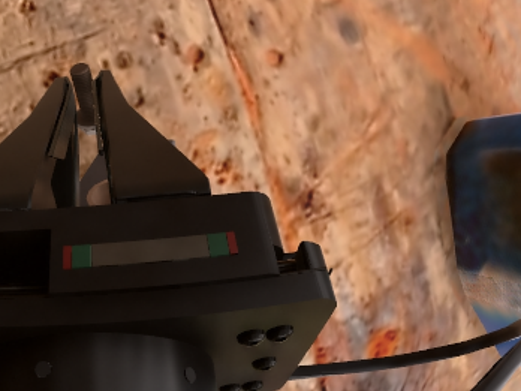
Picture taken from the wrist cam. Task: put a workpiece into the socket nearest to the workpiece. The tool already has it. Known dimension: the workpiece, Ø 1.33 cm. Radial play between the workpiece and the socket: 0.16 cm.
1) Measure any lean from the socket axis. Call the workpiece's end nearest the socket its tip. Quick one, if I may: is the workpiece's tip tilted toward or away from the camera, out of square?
Away
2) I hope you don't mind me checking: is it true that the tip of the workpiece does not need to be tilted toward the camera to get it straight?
No
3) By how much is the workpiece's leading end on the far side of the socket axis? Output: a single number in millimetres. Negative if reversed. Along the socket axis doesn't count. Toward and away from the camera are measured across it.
0.6
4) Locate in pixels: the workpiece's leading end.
[94, 127]
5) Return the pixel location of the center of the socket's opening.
[111, 194]
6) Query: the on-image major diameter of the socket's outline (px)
42
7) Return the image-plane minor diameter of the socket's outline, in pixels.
25
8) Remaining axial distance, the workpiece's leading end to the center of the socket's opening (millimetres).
31.0 mm
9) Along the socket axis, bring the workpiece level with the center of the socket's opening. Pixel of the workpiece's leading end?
[111, 193]
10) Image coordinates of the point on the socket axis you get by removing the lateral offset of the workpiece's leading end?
[95, 128]
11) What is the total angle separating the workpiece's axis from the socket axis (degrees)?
8
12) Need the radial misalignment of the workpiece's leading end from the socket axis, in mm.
0.6
